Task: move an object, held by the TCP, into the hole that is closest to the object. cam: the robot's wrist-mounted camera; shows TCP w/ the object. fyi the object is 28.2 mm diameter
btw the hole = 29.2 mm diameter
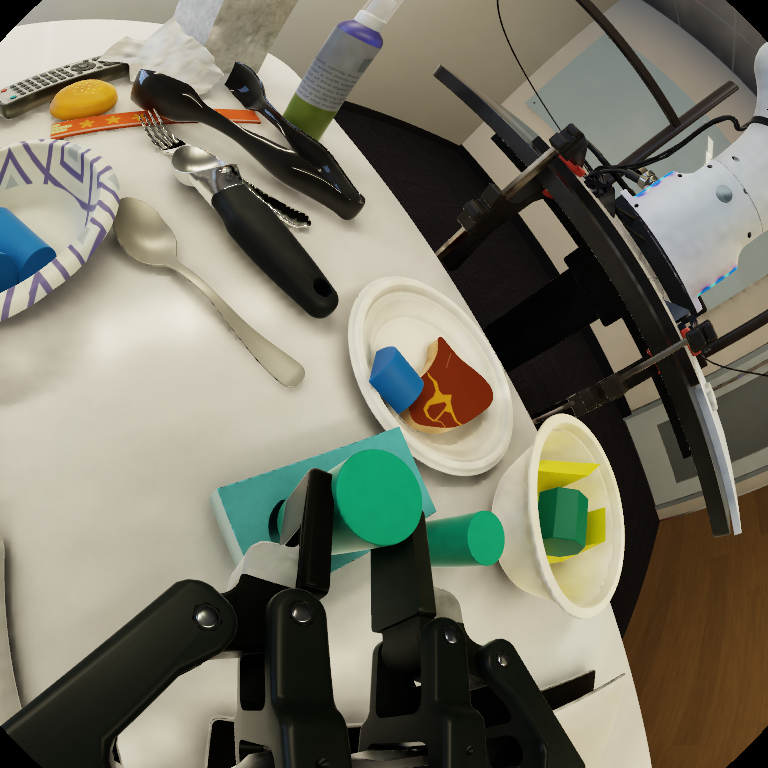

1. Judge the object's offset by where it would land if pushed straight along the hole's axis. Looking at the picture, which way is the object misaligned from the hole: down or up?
Up
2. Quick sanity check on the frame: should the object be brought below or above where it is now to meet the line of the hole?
Below
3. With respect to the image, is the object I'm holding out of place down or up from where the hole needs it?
up
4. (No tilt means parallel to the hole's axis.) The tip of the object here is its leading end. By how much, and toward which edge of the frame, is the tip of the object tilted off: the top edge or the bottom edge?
4.1° toward the bottom edge
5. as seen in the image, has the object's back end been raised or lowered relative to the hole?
it's been raised.
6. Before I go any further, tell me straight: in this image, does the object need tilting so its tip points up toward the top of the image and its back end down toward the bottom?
Yes
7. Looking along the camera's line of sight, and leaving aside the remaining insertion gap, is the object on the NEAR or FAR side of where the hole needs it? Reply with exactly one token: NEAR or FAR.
FAR
